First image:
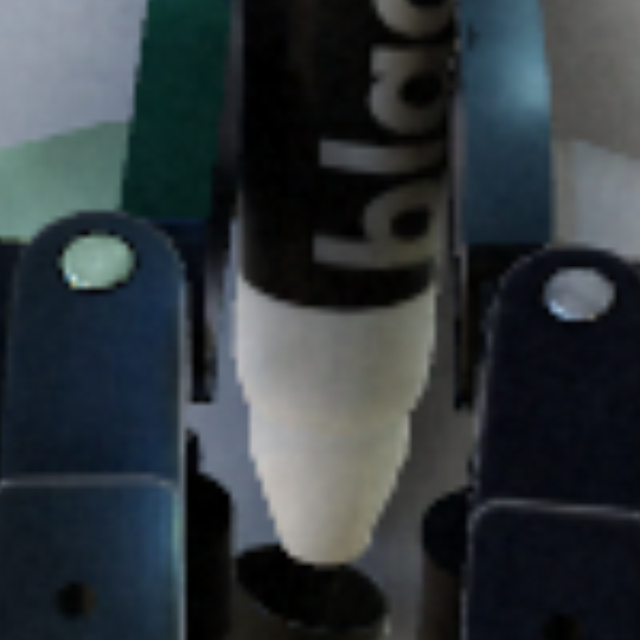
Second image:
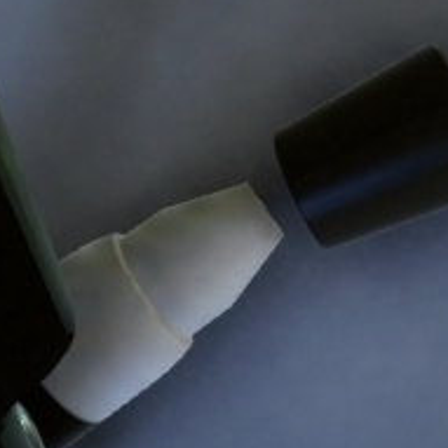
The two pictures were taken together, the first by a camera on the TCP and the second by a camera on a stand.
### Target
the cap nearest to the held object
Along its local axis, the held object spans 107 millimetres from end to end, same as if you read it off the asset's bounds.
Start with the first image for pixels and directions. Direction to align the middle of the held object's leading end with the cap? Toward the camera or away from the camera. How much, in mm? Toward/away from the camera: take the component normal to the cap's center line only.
0.0 mm

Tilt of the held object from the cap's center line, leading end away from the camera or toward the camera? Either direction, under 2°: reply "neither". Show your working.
If it were straight, the held object would be seen about 65° from end-on
It's seen about 57° from end-on
Its back end leans 65 - 57 = 8° toward the camera, so its leading end points away from the camera
Answer: away

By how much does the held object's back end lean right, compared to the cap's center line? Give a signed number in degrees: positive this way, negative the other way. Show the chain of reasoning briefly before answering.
Leading end at (323, 541)
30 mm back along its center line: (337, 250)
If it were straight, that would be at (418, 250)
The difference has a component of 76.0 px left
At about 11.04 px/mm, that's 76.0 / 11.04 = 6.9 mm
Its back end leans asin(6.9 / 30) = 13° that way, so its leading end points right
Answer: -13
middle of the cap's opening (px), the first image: (309, 588)
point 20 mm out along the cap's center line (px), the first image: (372, 397)
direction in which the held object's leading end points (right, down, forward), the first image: [-0.05, 0.95, 0.31]
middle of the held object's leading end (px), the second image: (265, 208)
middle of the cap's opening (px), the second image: (301, 190)
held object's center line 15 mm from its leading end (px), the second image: (162, 282)
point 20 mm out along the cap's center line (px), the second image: (156, 258)
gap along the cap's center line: 5.0 mm
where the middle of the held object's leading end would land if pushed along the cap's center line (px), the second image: (301, 192)
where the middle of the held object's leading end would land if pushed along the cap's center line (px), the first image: (308, 587)
